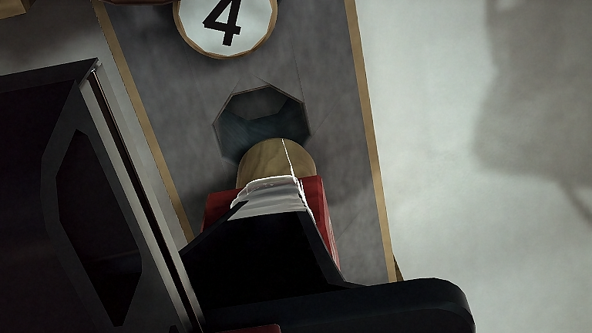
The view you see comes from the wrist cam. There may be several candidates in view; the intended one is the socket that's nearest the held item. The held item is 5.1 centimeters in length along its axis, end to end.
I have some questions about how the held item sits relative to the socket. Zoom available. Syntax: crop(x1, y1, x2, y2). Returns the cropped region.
crop(100, 40, 380, 320)
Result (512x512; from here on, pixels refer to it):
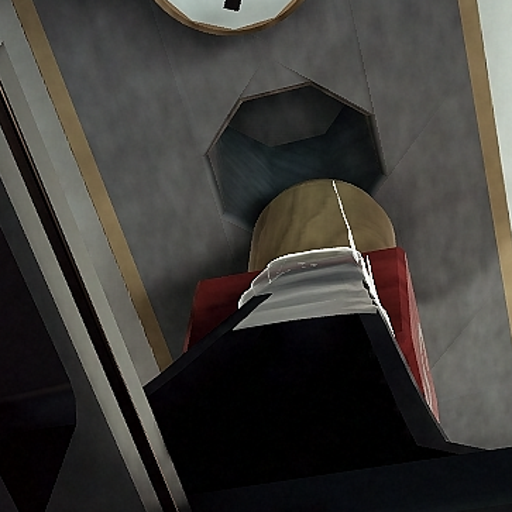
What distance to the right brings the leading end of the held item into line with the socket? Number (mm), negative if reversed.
-2.8
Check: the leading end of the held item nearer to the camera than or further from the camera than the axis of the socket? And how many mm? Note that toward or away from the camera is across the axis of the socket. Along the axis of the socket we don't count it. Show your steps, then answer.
Leading end at (324, 231), socket at (295, 167)
Gap along the axis ≈ 2.3 mm
Pushed straight in, it lands at (322, 224)
Its miss has a component of 61.1 px further from the camera
Scale that way ≈ 5.07 px/mm
Offset = 61.1 / 5.07 = 12.1 mm
Final answer: 12.1 mm further
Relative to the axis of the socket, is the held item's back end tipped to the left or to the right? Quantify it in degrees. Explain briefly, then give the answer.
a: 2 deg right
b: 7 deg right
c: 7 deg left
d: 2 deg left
Leading end at (324, 231)
10 mm back along its center line: (323, 265)
If it were straight, that would be at (330, 264)
The difference has a component of 7.3 px to the left
At about 6.15 px/mm, that's 7.3 / 6.15 = 1.2 mm
Its back end leans asin(1.2 / 10) = 7° that way, so its leading end points to the right
Final answer: c
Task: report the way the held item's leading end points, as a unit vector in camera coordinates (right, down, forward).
[-0.01, -0.54, 0.84]
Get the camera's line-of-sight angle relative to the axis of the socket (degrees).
30
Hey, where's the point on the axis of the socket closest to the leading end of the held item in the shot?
(296, 174)
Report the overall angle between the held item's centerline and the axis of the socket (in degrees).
7
